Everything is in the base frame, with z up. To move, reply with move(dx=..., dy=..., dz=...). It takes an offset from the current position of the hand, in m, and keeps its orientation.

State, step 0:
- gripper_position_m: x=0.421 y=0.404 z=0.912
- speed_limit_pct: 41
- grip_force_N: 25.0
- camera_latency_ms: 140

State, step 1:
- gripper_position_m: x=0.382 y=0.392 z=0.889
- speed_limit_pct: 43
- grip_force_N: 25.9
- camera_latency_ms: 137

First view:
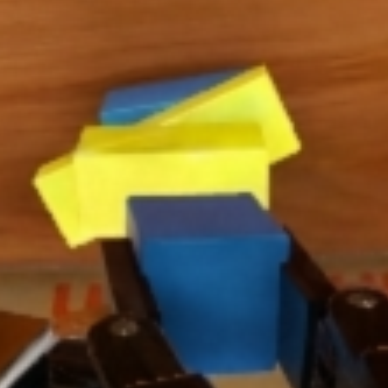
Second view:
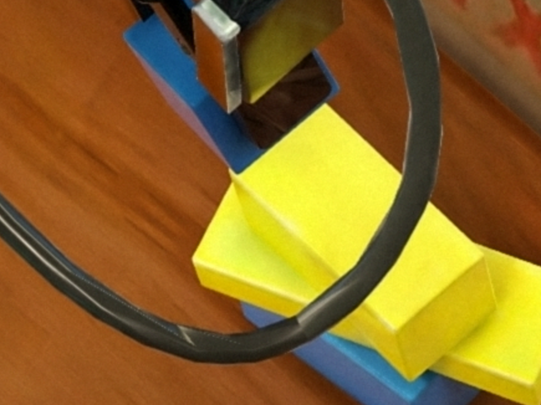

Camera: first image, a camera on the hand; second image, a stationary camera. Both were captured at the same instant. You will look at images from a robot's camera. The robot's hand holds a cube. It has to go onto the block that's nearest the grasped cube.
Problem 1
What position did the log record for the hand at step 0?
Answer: x=0.421 y=0.404 z=0.912
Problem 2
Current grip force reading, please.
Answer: 25.9 N
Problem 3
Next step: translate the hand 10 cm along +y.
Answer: move(dx=0.000, dy=0.100, dz=0.000)
